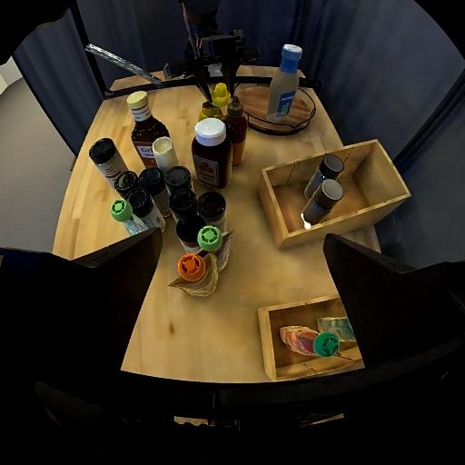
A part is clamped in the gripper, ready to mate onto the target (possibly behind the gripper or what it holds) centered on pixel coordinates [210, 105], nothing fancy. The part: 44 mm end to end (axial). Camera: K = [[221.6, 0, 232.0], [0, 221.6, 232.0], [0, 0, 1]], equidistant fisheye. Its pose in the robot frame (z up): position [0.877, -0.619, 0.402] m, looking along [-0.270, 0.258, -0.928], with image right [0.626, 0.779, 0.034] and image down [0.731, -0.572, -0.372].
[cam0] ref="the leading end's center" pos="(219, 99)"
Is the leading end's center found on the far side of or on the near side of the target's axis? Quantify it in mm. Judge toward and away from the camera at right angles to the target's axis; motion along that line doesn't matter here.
Unclear from this view: somewhere between 6.0 mm to the far side and 21.0 mm to the far side. A closer look or another angle would help.
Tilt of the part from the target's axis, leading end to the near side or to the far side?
Far side
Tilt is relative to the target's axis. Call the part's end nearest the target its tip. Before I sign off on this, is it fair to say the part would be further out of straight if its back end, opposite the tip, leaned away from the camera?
No
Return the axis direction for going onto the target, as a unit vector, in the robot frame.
[0.00, 0.00, -1.00]
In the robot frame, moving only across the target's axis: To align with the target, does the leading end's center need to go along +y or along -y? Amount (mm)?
Can't tell exactly from this view: somewhere between 26.0 mm -y and 16.0 mm -y. I'd look again from closer, or from another side.
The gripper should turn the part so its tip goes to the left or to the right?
So the tip goes to the right.
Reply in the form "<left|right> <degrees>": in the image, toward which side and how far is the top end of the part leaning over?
right 4.2
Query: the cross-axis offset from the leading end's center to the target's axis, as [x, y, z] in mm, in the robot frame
[-3.4, -20.4, 0.0]
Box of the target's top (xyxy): [201, 100, 219, 110]
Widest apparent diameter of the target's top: 17 px
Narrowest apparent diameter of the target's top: 9 px
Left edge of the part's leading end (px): (209, 99)
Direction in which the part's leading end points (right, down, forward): [-0.12, 0.13, 0.98]
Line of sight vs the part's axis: 41.6°
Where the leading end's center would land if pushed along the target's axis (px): (219, 102)
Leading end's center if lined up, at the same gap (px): (210, 102)
